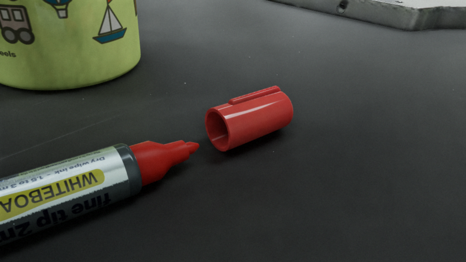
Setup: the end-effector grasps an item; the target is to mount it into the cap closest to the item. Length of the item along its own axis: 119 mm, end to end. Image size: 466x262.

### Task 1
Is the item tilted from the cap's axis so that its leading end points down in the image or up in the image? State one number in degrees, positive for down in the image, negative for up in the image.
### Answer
+1
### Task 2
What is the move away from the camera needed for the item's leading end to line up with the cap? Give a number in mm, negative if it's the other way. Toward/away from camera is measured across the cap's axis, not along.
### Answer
+0.3
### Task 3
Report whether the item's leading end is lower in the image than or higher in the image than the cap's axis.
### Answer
Lower
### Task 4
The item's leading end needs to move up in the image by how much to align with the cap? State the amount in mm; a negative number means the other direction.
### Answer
+3.1
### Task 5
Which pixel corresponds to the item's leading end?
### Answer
(198, 145)
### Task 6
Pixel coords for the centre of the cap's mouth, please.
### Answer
(216, 130)
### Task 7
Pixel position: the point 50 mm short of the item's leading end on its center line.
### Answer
(55, 193)
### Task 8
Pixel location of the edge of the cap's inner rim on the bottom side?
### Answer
(223, 148)
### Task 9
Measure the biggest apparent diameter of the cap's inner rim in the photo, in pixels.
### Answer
38 px
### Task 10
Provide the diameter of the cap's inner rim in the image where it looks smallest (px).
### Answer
19 px
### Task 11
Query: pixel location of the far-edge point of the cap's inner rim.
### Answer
(208, 133)
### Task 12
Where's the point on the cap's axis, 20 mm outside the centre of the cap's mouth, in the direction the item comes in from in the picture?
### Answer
(171, 146)
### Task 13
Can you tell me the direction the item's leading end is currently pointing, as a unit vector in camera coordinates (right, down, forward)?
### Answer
[0.80, -0.27, 0.53]
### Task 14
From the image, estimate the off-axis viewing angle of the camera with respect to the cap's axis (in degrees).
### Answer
61°
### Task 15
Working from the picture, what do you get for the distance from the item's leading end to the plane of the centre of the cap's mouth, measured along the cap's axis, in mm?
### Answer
9.7 mm
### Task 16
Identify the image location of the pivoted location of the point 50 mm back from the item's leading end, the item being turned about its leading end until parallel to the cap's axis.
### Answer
(57, 196)
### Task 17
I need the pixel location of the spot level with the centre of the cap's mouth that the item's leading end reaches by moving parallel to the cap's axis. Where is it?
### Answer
(220, 137)
